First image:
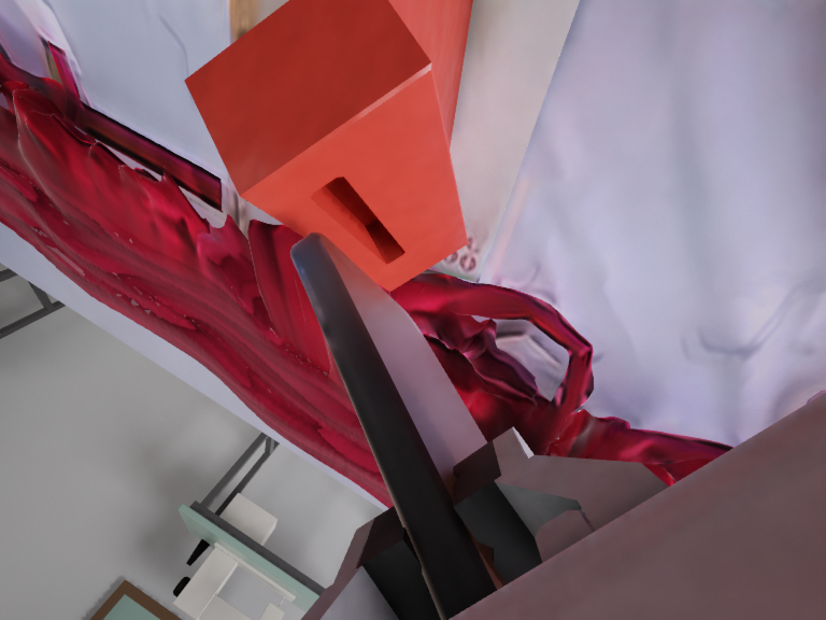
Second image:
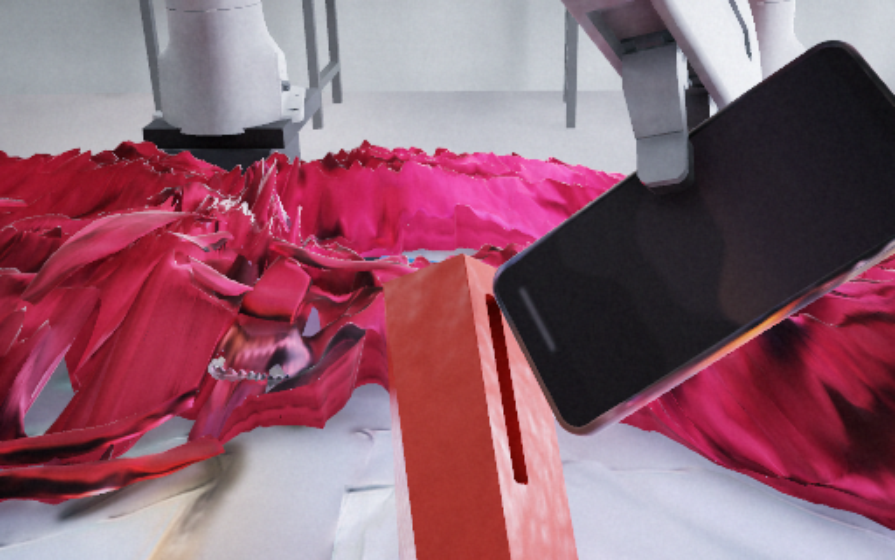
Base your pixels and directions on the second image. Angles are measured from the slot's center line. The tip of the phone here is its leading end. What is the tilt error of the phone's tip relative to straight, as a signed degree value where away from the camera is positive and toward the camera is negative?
-10°
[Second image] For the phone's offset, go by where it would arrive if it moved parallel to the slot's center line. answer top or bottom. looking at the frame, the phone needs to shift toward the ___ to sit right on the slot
bottom
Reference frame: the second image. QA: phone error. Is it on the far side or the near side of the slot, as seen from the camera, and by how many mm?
Near side, 10.8 mm
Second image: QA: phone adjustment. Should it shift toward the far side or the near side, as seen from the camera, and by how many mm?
Far side, 10.8 mm
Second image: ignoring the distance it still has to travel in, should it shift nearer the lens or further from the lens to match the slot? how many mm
further from the lens, 10.8 mm
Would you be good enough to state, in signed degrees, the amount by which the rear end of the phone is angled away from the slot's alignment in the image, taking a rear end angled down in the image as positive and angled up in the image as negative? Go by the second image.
-16°
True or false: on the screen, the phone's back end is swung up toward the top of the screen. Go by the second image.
True
